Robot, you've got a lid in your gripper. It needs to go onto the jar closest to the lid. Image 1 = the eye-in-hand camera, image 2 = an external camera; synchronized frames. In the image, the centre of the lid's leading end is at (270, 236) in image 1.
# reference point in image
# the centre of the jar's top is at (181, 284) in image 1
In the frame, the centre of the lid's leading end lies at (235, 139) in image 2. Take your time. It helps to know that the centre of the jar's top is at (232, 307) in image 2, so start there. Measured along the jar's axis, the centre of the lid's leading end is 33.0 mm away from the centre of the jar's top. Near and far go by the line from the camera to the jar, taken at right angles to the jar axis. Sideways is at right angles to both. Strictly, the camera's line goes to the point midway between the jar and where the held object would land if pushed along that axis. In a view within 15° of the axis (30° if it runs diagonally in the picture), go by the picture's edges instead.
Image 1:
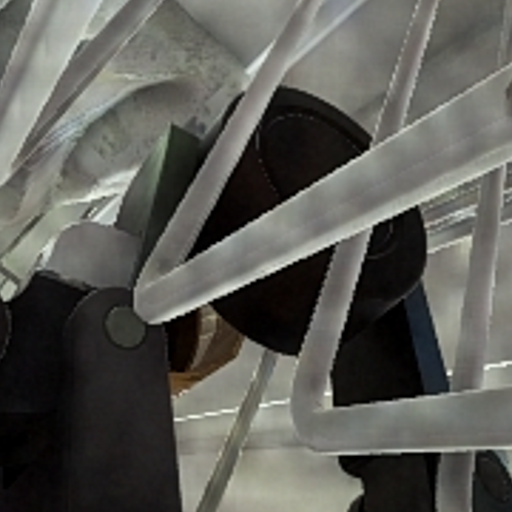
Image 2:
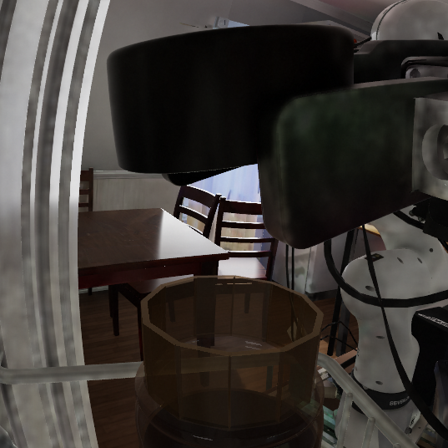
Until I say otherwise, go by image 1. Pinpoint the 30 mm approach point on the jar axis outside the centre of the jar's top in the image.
(248, 245)
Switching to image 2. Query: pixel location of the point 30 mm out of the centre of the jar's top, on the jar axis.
(249, 158)
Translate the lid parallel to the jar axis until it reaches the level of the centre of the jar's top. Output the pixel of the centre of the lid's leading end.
(217, 303)
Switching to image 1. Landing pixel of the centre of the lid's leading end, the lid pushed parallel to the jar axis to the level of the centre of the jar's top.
(194, 279)
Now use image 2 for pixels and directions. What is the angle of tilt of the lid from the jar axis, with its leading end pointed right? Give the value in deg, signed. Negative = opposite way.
+14
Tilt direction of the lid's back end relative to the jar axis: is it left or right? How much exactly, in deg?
Left, 14 deg
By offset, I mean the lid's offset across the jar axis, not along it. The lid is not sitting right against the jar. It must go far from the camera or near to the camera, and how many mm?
Near to the camera, by 1 mm.
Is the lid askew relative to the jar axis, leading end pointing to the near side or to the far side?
Far side
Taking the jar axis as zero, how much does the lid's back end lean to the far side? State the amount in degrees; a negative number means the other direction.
-8
